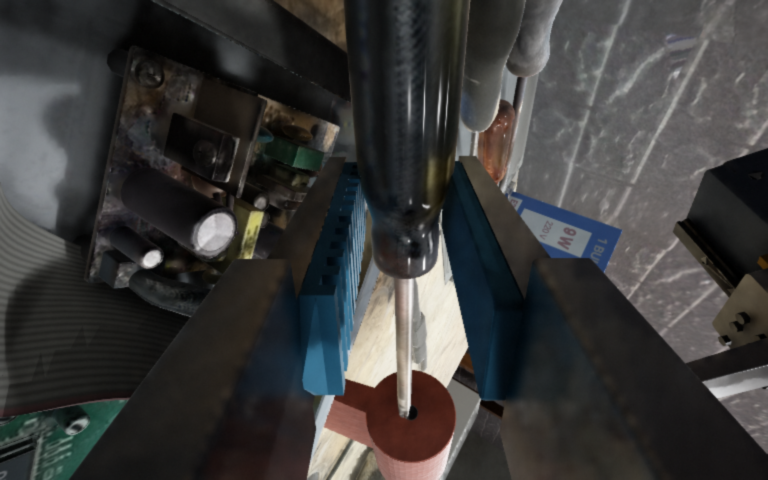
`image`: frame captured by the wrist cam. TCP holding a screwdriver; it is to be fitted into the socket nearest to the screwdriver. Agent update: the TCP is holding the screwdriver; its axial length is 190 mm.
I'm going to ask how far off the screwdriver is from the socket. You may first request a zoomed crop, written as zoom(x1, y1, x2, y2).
zoom(350, 370, 450, 470)
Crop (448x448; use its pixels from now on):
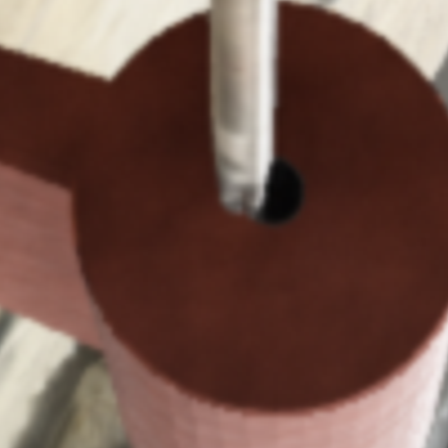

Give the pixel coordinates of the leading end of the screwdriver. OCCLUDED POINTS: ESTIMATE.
(243, 207)

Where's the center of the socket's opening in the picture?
(271, 190)

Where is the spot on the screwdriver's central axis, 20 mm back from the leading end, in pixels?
(244, 115)

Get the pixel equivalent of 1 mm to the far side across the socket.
10.3

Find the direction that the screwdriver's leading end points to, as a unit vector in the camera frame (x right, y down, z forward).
[0.03, 0.71, 0.71]

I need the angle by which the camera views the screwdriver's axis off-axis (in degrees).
21°

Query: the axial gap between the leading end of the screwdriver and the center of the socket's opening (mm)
10.1 mm

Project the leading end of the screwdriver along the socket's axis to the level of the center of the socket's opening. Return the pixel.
(245, 242)

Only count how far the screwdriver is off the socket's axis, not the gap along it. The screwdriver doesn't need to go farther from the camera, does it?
Yes, it does.

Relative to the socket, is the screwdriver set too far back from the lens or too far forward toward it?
Too far forward toward the lens, 4.9 mm.

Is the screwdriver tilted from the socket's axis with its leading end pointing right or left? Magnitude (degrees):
Left, 1°

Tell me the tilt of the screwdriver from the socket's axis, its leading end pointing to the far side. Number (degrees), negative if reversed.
-3

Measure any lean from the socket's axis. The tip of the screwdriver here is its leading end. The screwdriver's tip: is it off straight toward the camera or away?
Toward, by 3°.
